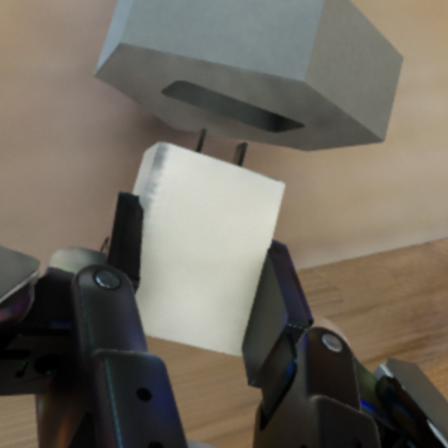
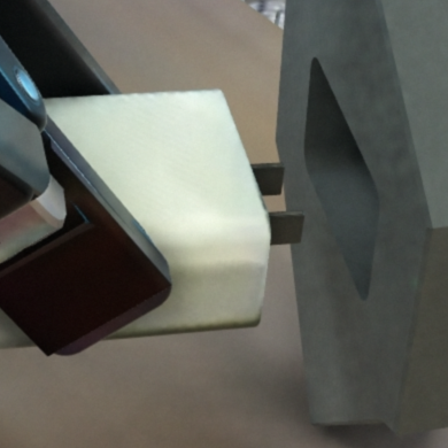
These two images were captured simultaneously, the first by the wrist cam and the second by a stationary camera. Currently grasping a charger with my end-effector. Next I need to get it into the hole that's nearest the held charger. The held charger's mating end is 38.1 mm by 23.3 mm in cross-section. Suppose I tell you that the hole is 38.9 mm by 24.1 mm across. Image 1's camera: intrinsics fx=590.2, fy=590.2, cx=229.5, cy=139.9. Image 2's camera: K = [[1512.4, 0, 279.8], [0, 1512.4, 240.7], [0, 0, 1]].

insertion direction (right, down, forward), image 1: [0.26, -0.95, 0.18]
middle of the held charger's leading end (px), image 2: (292, 202)
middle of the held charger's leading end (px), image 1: (222, 136)
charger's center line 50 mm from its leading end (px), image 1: (175, 311)
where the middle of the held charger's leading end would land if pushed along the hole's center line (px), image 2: (338, 196)
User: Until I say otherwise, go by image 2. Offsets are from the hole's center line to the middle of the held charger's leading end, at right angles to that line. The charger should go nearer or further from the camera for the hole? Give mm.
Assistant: Nearer, 1.8 mm.
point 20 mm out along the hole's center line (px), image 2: (219, 191)
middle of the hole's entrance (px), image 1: (231, 108)
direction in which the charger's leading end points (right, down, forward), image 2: [0.96, -0.08, 0.25]
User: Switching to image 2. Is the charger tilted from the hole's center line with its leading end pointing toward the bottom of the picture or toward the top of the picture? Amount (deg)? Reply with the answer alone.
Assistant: down, 3°
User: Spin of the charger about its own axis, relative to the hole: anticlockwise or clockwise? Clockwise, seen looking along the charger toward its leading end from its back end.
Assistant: anticlockwise
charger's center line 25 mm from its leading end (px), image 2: (140, 213)
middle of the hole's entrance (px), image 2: (338, 176)
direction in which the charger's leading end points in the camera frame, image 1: [0.25, -0.94, 0.23]
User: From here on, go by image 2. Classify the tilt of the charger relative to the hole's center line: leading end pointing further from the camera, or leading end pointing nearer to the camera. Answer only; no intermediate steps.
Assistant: further
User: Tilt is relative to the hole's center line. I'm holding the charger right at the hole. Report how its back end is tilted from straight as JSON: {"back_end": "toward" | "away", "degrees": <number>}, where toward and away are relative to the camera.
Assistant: {"back_end": "toward", "degrees": 2}
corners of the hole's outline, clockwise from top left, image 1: (157, 92), (180, 78), (310, 126), (273, 133)
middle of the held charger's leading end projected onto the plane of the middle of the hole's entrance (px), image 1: (229, 111)
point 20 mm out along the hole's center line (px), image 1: (212, 176)
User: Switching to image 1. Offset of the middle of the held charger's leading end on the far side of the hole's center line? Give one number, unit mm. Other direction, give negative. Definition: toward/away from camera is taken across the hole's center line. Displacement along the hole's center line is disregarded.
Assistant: 3.6
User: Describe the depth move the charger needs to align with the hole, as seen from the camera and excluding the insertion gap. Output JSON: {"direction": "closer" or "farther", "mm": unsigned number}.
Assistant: {"direction": "closer", "mm": 3.6}
